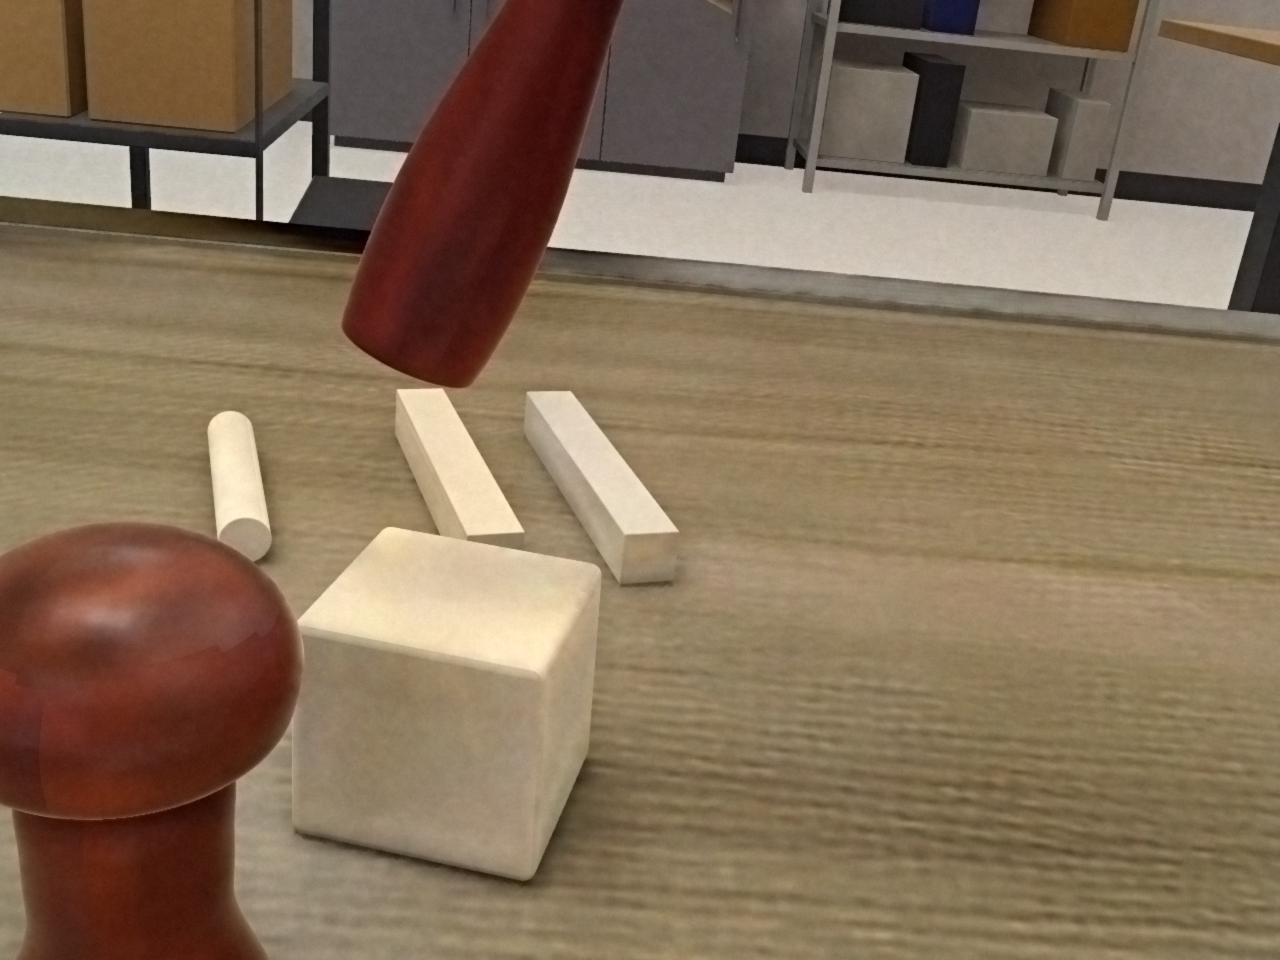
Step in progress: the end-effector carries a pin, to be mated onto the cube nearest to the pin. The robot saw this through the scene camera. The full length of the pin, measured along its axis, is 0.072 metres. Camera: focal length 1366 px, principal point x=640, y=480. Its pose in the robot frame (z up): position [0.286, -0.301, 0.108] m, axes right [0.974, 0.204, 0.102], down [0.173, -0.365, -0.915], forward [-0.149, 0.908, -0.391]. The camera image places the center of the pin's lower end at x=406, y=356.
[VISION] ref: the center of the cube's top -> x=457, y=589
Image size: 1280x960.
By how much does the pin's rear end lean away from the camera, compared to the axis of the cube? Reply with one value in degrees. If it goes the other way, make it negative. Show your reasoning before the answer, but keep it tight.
If it were straight, the pin would be seen about 71° from end-on
It's seen about 75° from end-on
Its rear end leans 75 - 71 = 4° further from the camera, so its bottom points nearer to the camera
Answer: 4
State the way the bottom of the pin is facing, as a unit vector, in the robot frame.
[-0.33, -0.17, -0.93]
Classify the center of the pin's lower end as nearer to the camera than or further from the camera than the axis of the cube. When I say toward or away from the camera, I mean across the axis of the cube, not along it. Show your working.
Bottom at x=406, y=356, cube at x=457, y=589
Gap along the axis ≈ 26.2 mm
Pushed straight on, it lands at x=399, y=556
Its miss has a component of 31.3 px further from the camera
Scale that way ≈ 3.79 px/mm
Offset = 31.3 / 3.79 = 8.3 mm
Answer: Further
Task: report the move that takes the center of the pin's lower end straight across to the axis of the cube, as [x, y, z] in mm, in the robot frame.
[9.5, -5.5, 0.0]
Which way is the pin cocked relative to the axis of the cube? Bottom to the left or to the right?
Left
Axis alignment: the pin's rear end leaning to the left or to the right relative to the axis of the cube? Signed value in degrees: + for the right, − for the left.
21
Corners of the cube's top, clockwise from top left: x=384, y=521, x=604, y=562, x=544, y=672, x=288, y=621
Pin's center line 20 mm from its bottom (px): x=477, y=201
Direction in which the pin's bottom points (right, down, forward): [-0.45, 0.86, 0.26]
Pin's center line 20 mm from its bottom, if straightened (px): x=412, y=186
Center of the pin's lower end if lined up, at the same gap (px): x=468, y=383
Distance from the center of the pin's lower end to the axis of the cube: 11.0 mm
